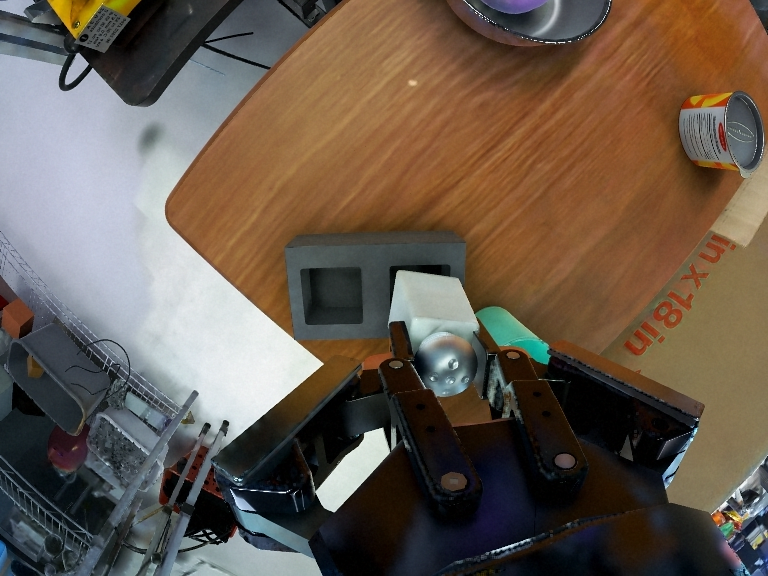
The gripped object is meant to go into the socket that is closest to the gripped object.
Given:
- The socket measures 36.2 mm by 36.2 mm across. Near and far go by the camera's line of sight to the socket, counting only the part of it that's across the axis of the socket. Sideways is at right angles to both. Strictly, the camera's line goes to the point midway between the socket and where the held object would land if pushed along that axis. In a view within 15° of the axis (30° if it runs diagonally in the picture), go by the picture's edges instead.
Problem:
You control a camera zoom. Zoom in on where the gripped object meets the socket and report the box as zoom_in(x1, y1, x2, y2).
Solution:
zoom_in(300, 210, 510, 420)
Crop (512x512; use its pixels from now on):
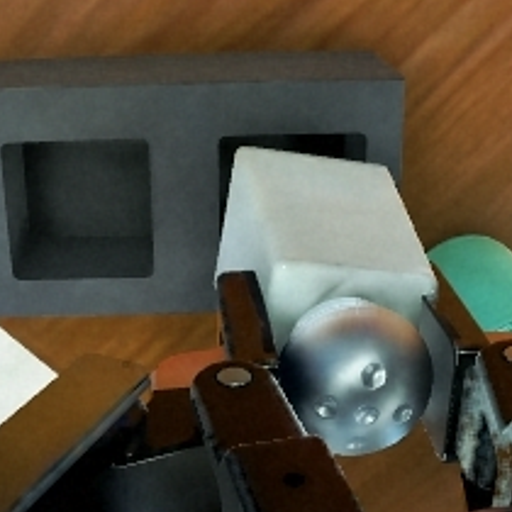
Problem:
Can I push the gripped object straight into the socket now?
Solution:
No. Twist the gripped object 10° anticlockwise, as seen from its back end. Then guide it straight in.
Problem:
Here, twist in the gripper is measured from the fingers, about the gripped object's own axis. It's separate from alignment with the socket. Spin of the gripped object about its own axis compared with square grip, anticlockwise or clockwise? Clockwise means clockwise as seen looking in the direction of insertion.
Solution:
clockwise
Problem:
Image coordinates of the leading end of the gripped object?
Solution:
(299,227)
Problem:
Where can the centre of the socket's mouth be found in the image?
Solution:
(292,205)
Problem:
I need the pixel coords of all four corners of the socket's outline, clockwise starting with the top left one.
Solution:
(217,136), (367,132), (362,270), (220,275)
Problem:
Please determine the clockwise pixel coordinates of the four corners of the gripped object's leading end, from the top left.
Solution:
(236,143), (389,164), (357,304), (212,287)
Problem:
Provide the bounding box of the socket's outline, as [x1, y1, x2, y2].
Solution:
[217, 132, 367, 275]
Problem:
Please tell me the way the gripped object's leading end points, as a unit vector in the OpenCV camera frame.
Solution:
[-0.03, -0.32, 0.95]
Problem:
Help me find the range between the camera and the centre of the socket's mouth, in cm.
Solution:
22.2 cm
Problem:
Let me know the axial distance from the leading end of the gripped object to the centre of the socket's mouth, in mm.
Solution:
15.5
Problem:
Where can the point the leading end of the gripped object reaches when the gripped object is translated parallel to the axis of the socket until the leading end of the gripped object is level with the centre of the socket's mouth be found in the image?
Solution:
(291,204)
